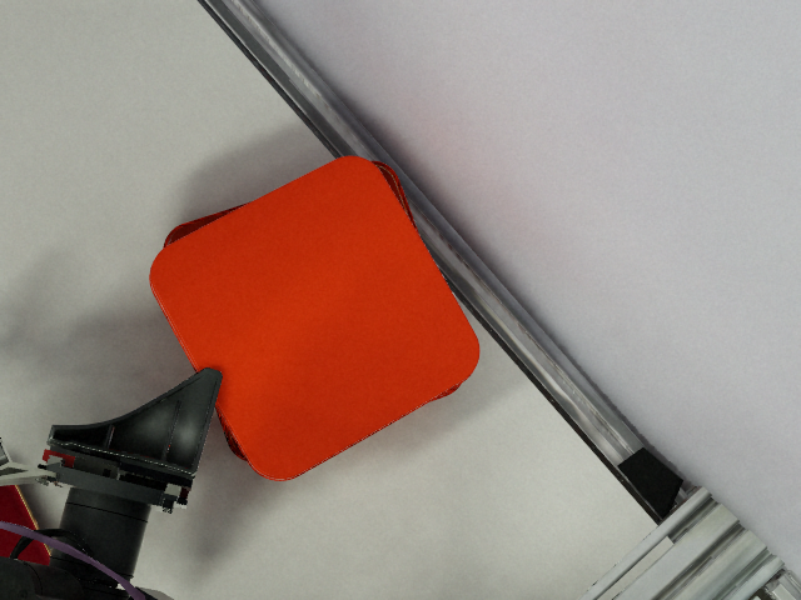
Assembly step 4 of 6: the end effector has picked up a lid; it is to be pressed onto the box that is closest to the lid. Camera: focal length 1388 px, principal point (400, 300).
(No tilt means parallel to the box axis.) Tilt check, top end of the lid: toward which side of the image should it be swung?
Left
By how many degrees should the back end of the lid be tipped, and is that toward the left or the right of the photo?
6°, toward the left.
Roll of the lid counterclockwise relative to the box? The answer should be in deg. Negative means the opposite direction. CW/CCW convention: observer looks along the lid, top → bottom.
10
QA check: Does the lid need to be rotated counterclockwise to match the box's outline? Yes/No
No
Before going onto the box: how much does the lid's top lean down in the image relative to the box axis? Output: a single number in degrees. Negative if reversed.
-5
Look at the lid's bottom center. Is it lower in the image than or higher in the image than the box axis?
lower
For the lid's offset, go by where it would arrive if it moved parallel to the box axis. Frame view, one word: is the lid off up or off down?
down
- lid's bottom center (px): (316, 315)
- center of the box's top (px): (314, 308)
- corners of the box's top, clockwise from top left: (154, 232), (389, 152), (474, 383), (237, 469)
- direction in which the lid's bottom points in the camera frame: [-0.16, 0.20, 0.97]
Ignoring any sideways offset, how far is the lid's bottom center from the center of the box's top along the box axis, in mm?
Unclear when looking along the axis: probably 0 to 36 mm. A look from the side would help.
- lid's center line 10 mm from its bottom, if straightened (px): (316, 314)
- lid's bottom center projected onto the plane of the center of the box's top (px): (316, 318)
